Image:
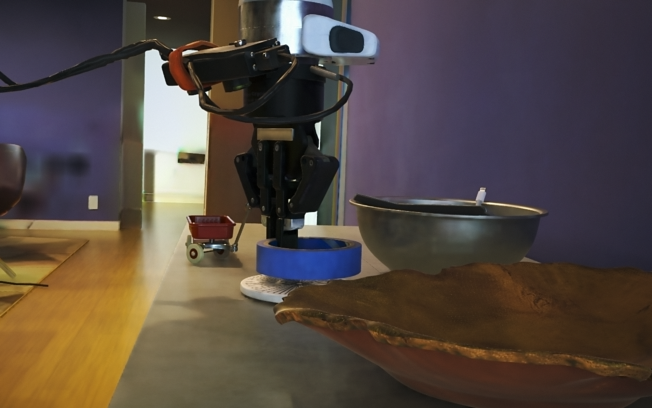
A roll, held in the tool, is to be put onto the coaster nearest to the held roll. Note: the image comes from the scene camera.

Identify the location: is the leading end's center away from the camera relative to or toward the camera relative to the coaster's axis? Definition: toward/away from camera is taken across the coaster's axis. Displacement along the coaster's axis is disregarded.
Away

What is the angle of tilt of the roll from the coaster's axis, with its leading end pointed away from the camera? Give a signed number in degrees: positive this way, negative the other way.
0

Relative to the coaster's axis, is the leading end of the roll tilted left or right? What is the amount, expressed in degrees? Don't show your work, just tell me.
2° right

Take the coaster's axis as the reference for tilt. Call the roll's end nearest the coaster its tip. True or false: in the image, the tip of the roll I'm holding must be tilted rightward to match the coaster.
False
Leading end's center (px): x=308, y=269
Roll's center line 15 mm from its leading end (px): x=308, y=253
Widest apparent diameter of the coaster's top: 117 px
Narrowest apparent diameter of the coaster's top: 24 px
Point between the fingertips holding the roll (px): x=281, y=255
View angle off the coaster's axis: 79°
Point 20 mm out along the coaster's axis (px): x=300, y=261
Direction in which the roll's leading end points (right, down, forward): [-0.01, 1.00, 0.08]
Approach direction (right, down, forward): [-0.04, 1.00, 0.08]
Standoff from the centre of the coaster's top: 10 mm
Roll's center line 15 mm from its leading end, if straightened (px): x=309, y=253
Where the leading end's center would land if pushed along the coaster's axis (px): x=308, y=280
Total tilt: 2°
